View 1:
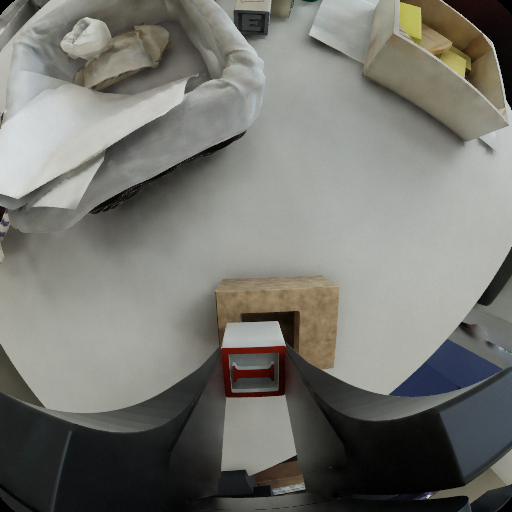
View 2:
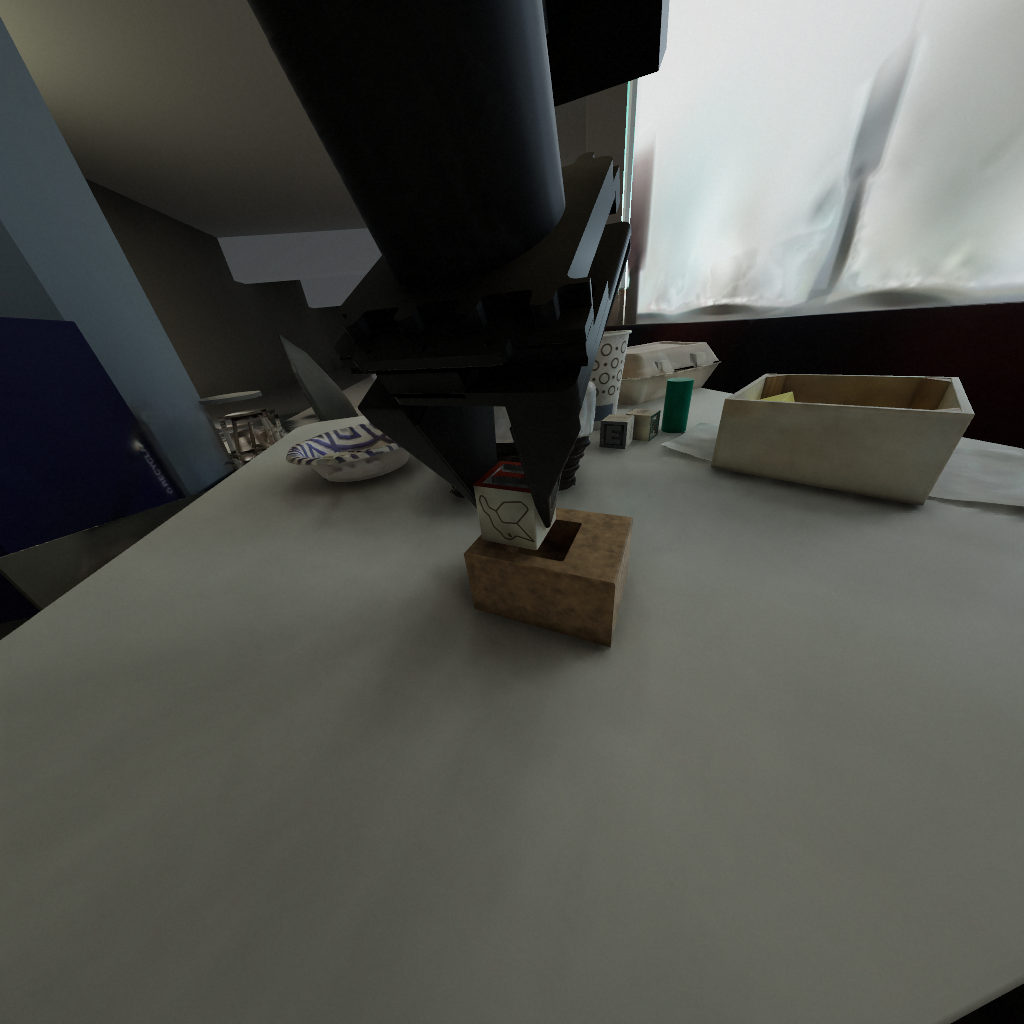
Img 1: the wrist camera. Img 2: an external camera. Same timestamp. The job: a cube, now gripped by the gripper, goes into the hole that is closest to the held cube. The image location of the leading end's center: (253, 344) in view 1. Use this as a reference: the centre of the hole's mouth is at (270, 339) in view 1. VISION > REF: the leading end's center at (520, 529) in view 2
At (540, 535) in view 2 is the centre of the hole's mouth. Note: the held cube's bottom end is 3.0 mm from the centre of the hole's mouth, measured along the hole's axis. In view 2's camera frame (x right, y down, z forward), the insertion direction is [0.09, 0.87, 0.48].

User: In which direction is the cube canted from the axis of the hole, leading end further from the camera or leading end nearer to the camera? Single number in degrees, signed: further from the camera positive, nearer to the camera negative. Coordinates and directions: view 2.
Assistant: 2
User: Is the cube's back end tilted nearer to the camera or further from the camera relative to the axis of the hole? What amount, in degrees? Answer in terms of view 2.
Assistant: 2 deg nearer
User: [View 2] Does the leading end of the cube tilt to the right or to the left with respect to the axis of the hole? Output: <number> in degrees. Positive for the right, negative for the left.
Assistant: 0
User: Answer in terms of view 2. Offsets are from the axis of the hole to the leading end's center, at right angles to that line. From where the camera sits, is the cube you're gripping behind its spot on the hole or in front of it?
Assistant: Behind
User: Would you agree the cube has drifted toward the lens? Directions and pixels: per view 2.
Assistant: No
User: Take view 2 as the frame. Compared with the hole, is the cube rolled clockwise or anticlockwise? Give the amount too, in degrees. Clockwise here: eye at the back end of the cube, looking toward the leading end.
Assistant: 0 deg
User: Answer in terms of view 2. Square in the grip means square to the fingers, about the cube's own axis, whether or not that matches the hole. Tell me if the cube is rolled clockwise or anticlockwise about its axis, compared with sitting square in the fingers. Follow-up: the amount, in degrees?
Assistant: 1 deg clockwise
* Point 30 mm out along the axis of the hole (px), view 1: (274, 365)
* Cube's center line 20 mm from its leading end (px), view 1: (254, 362)
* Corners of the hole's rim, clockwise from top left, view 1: (239, 313), (299, 310), (298, 362), (242, 365)
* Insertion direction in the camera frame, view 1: [-0.02, -0.09, 1.00]
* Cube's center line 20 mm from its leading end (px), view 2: (516, 494)
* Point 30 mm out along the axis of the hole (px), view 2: (536, 481)
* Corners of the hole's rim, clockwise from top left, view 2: (521, 514), (582, 523), (563, 561), (494, 548)
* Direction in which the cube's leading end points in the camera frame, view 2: [0.09, 0.86, 0.51]
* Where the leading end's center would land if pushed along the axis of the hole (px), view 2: (520, 533)
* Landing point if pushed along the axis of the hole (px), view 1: (253, 342)
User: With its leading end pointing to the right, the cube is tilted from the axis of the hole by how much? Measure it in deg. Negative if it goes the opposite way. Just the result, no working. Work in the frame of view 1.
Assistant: -1
